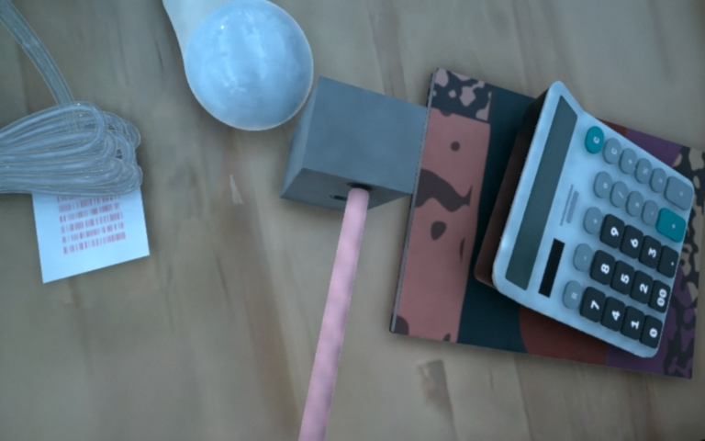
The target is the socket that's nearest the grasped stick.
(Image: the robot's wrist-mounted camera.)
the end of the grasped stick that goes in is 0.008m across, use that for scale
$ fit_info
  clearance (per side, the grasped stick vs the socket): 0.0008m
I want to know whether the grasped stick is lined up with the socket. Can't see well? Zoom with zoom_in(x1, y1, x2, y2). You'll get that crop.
zoom_in(310, 150, 430, 270)
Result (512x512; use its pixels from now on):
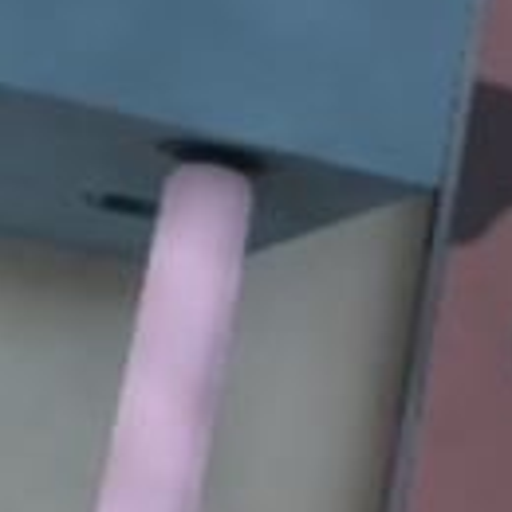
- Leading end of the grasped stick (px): (212, 174)
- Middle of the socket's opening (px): (218, 156)
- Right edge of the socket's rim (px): (271, 166)
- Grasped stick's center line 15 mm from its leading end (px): (182, 328)
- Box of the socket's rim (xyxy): [166, 141, 270, 170]
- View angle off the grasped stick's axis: 69°
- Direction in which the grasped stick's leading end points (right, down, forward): [0.18, -0.94, 0.29]
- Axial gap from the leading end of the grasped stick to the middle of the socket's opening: 1.6 mm
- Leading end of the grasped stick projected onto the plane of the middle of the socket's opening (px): (215, 156)
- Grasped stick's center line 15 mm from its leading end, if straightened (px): (183, 333)

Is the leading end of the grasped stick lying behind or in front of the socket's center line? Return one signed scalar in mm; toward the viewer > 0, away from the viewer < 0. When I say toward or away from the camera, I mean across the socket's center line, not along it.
-0.4

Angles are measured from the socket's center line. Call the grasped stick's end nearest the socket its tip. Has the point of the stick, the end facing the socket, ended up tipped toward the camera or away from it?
Away from it

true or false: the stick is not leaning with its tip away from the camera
false
